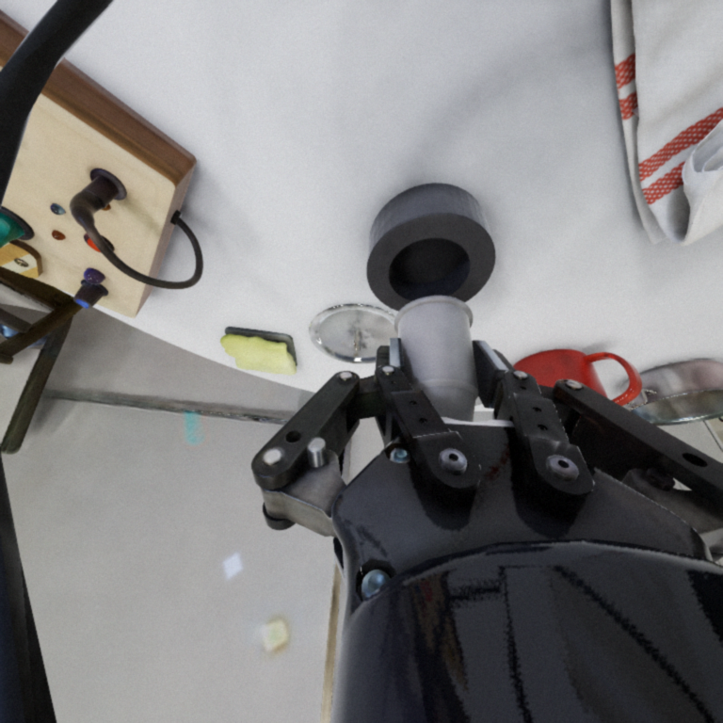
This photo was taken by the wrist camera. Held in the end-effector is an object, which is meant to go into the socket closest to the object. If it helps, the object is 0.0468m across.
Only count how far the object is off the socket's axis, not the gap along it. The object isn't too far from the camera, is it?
Yes, it is.
